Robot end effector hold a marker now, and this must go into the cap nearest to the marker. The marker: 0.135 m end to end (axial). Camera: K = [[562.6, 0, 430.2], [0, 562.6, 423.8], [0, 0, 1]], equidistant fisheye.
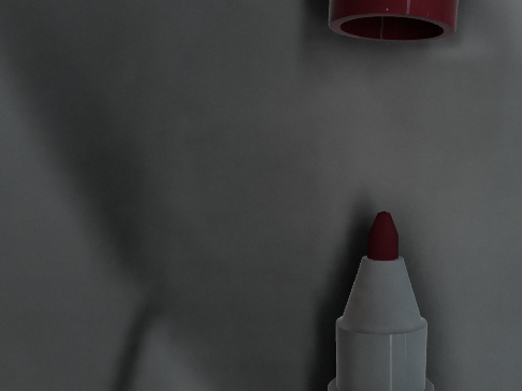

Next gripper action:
It's lined up and straight, so slide it straight in.
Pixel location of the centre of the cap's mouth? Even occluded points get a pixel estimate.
(391,28)
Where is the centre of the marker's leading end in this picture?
(383,211)
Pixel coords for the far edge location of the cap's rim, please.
(391,39)
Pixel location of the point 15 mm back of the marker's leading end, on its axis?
(381,325)
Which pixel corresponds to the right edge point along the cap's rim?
(443,32)
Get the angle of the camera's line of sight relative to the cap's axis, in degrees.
76
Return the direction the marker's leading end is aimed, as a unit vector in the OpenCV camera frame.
[0.04, -0.90, -0.44]
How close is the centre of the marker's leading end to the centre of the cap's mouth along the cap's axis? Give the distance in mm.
23.0 mm
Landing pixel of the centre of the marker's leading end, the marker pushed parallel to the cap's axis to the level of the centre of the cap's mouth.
(394,32)
